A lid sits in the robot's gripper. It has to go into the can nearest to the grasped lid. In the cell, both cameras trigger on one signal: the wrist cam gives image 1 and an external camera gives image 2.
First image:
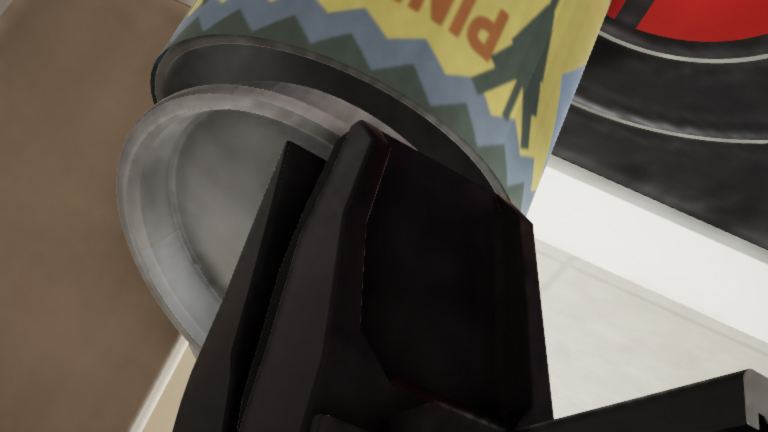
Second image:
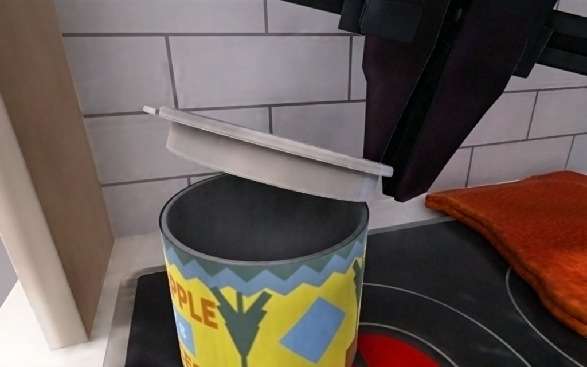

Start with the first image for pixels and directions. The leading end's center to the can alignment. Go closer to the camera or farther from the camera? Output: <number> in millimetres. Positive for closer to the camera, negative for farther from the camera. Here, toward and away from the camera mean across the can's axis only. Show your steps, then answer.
The first image: leading end at (324, 251), can at (328, 173)
The second image: leading end at (271, 171), can at (266, 204)
Let g be the gap along the axis, d the offset away from the first image's camera, and s the offset to the right in the first image
s ≈ 4.9 mm
In the first image it looks 10.9 mm out along the axis: 0.9 g + 0.43 d - 0.01 s = 10.9
In the second image it looks 1.9 mm across the axis (right is positive): -0.99 d + 0.11 s = 1.9
Solving: g = 12.8 mm, d = -1.4 mm
Answer: -1.4
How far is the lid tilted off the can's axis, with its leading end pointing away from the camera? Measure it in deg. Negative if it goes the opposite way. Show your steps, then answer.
If it were straight, the lid would be seen about 69° from end-on
It's seen about 52° from end-on
Its back end leans 69 - 52 = 17° closer to the camera, so its leading end points farther from the camera
Answer: 17
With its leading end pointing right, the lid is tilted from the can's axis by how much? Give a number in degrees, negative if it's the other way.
13
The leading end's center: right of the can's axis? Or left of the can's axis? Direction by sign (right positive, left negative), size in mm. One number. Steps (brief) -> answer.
Leading end at (324, 251), can at (328, 173)
Gap along the axis ≈ 12.8 mm
Pushed straight in, it lands at (358, 183)
Its miss has a component of 31.0 px right
Scale that way ≈ 6.29 px/mm
Offset = 31.0 / 6.29 = 4.9 mm
Answer: 4.9
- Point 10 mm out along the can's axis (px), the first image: (302, 224)
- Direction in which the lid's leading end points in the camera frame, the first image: [0.49, -0.55, 0.67]
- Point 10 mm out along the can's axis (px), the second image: (265, 175)
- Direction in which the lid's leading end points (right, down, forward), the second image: [-0.26, 0.96, 0.11]
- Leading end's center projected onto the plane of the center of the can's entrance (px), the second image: (272, 211)
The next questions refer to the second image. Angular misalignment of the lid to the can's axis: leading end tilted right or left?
Left
